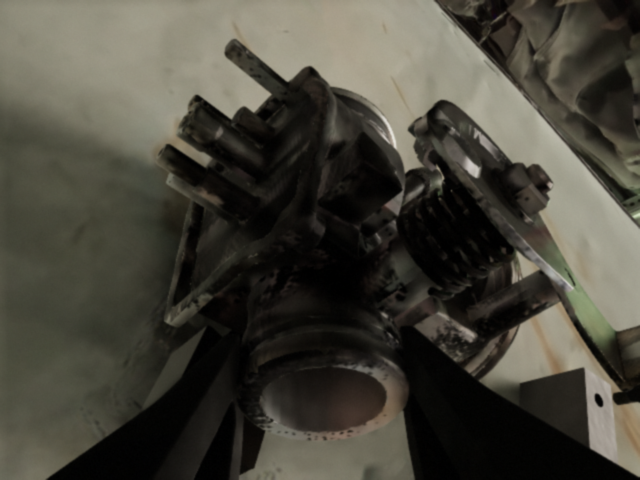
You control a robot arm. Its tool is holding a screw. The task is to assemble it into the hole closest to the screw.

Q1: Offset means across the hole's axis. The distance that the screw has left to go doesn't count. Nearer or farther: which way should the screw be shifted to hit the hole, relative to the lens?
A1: Farther
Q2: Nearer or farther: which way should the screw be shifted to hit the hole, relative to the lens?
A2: Farther
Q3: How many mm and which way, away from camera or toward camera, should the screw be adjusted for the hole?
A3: 1.6 mm away from the camera.
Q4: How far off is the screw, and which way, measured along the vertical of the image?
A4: 0.7 mm toward the bottom
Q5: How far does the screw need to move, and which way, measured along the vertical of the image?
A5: 0.7 mm toward the top
